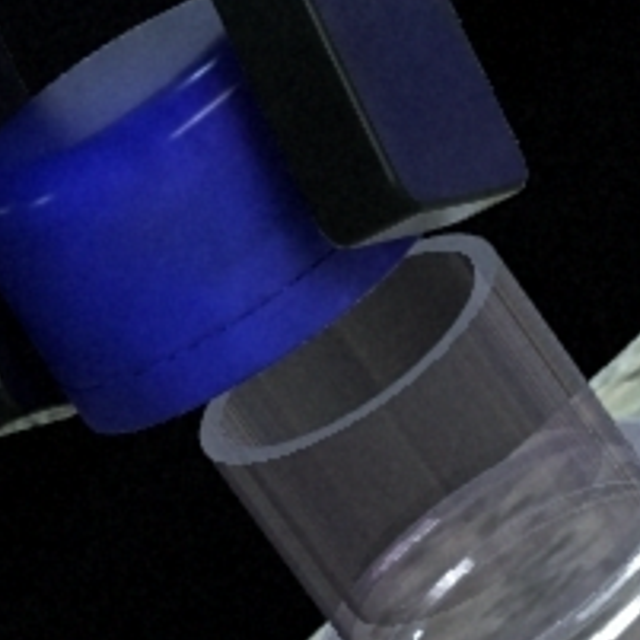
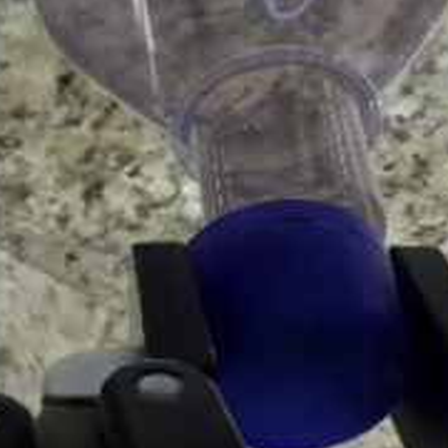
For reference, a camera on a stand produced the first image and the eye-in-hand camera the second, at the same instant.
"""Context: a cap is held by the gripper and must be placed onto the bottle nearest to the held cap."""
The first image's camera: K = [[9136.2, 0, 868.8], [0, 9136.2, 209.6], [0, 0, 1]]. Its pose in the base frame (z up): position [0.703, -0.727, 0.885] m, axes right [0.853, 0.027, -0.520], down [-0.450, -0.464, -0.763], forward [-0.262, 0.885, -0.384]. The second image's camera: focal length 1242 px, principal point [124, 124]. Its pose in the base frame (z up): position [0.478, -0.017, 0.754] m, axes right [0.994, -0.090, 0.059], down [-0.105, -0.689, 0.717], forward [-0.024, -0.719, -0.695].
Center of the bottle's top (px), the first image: [347, 348]
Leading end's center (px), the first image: [263, 309]
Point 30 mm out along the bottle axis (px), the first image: [116, 24]
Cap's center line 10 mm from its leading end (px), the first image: [186, 197]
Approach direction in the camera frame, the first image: [0.52, 0.76, 0.38]
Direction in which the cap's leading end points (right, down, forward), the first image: [0.53, 0.80, 0.27]
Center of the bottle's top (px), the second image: [296, 237]
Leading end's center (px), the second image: [279, 278]
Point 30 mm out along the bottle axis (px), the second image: [334, 428]
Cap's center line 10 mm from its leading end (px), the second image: [289, 334]
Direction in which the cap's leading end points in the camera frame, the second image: [-0.03, -0.63, 0.77]
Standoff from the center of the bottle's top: 6 mm
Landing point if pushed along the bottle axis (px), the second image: [273, 243]
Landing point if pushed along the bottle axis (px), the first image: [309, 373]

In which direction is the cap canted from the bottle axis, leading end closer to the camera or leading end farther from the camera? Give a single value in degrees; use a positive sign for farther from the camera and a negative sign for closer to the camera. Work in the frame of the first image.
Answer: -7

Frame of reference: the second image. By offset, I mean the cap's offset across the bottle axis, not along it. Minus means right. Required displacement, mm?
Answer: -3 mm

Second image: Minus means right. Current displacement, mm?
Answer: 3 mm
